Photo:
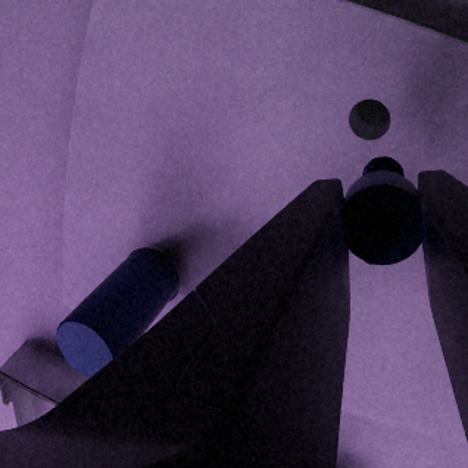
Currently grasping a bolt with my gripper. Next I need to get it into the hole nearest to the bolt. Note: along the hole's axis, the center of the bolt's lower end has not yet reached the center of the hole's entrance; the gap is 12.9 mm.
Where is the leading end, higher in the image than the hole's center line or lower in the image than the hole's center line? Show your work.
Leading end at (383, 176), hole at (369, 119)
Gap along the axis ≈ 12.9 mm
Pushed straight in, it lands at (387, 158)
Its miss has a component of 39.3 px down in the image
Scale that way ≈ 4.42 px/mm
Offset = 39.3 / 4.42 = 8.9 mm
Answer: Lower
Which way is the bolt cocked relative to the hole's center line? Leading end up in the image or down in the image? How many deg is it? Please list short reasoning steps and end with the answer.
Leading end at (383, 176)
20 mm back along its center line: (381, 207)
If it were straight, that would be at (374, 212)
The difference has a component of 5.1 px up in the image
At about 5.77 px/mm, that's 5.1 / 5.77 = 0.9 mm
Its back end leans asin(0.9 / 20) = 3° that way, so its leading end points down in the image
Answer: Down, 3 degrees
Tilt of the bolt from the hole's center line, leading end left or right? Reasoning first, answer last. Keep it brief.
Leading end at (383, 176)
20 mm back along its center line: (381, 207)
If it were straight, that would be at (374, 212)
The difference has a component of 7.0 px right
At about 6.14 px/mm, that's 7.0 / 6.14 = 1.1 mm
Its back end leans asin(1.1 / 20) = 3° that way, so its leading end points left
Answer: Left
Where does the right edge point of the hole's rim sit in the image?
(390, 119)
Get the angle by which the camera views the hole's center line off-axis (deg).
12 degrees
